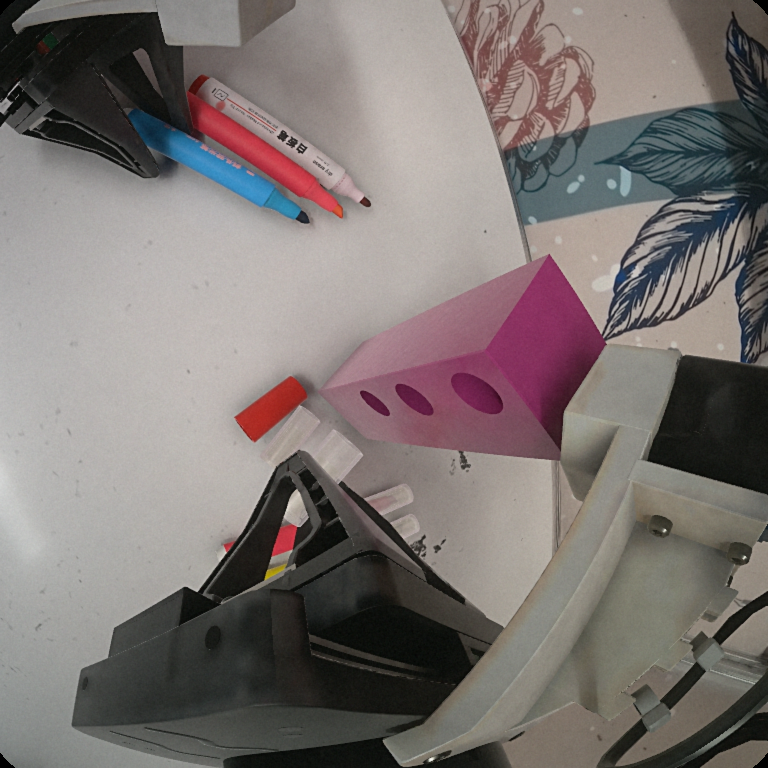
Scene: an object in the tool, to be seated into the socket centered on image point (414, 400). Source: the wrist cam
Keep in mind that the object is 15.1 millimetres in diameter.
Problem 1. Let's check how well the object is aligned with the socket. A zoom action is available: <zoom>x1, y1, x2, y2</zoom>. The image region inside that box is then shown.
<zoom>240, 360, 470, 590</zoom>
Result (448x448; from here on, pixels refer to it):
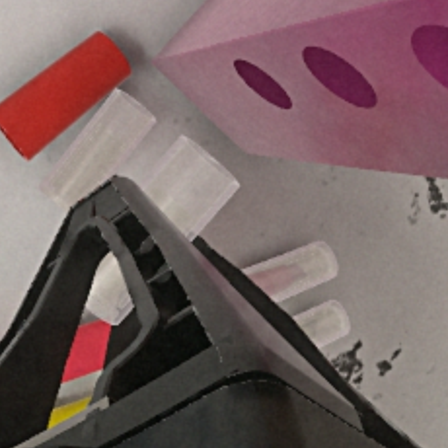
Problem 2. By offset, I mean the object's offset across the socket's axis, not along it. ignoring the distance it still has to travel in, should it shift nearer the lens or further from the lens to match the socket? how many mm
nearer the lens, 17.4 mm
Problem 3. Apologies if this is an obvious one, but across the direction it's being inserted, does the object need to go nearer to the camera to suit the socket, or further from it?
nearer
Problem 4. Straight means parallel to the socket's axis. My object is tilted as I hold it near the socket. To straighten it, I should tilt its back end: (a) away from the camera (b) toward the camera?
b
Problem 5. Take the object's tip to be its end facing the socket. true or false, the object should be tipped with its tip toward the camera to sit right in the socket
false
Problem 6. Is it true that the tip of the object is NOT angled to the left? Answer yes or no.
yes
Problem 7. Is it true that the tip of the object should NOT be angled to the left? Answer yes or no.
no
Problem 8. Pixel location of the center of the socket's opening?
(339, 78)
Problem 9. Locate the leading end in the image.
(210, 160)
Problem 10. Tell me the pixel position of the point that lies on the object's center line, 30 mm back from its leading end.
(108, 276)
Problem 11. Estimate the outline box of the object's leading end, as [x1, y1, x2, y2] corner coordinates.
[181, 134, 240, 186]
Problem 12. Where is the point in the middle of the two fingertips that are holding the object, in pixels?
(132, 226)
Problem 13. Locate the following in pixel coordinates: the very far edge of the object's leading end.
(209, 164)
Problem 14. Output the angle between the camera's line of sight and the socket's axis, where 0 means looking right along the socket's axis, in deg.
69°
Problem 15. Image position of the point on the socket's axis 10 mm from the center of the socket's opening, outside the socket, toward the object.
(306, 119)
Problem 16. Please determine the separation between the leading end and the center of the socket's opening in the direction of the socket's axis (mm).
23.3 mm
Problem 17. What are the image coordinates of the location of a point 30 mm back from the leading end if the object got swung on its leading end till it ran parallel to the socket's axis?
(111, 279)
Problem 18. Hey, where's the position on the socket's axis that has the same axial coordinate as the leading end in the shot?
(259, 178)
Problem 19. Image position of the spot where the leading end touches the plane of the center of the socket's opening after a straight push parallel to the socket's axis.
(283, 73)
